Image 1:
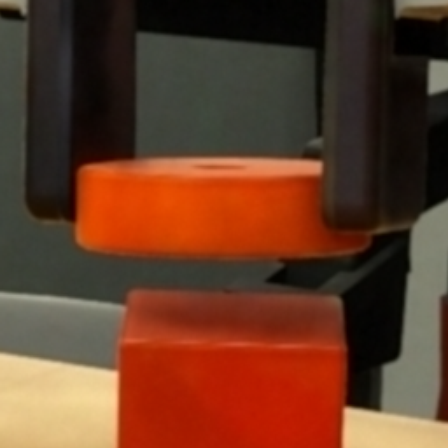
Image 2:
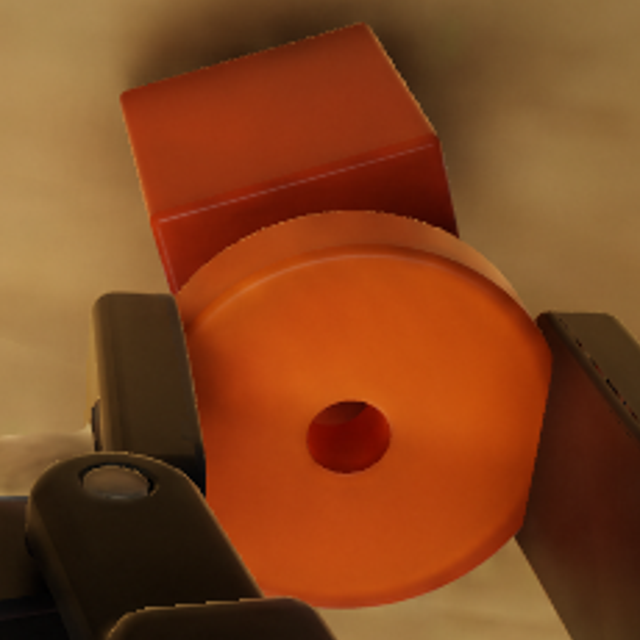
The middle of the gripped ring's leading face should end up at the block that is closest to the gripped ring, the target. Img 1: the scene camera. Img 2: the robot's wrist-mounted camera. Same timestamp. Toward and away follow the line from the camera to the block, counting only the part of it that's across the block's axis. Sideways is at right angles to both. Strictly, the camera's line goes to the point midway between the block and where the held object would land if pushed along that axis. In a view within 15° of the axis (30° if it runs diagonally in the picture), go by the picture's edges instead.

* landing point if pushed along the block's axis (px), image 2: [316, 341]
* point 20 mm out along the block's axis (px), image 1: [239, 160]
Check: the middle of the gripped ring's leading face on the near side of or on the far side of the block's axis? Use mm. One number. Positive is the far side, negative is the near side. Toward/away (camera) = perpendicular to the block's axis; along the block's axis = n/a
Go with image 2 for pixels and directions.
1.7
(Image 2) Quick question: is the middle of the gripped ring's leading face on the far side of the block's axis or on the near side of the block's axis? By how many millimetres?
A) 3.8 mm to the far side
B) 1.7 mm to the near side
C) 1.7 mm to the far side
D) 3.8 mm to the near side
C
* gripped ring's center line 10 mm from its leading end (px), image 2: [353, 439]
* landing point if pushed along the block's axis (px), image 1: [221, 318]
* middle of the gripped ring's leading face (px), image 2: [336, 390]
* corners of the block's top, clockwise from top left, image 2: [147, 221], [442, 134], [499, 417], [227, 489]
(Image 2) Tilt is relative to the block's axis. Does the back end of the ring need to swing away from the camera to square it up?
Yes
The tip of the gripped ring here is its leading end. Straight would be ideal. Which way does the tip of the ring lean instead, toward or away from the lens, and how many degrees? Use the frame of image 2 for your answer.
Away from the lens, 6.5°
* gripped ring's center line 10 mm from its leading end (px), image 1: [224, 167]
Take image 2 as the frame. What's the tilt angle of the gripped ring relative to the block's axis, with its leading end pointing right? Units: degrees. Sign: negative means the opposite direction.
0.8
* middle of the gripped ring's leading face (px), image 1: [223, 246]
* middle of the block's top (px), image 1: [233, 315]
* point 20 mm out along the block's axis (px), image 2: [374, 431]
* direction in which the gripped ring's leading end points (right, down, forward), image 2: [0.07, -0.41, 0.91]
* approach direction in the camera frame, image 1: [-0.03, 0.98, 0.19]
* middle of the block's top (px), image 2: [328, 322]
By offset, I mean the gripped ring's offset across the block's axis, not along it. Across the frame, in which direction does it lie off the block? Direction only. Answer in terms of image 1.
left
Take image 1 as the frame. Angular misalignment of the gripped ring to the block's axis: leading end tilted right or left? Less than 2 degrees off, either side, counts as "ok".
ok
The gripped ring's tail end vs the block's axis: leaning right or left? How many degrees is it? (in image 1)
1.5 degrees left
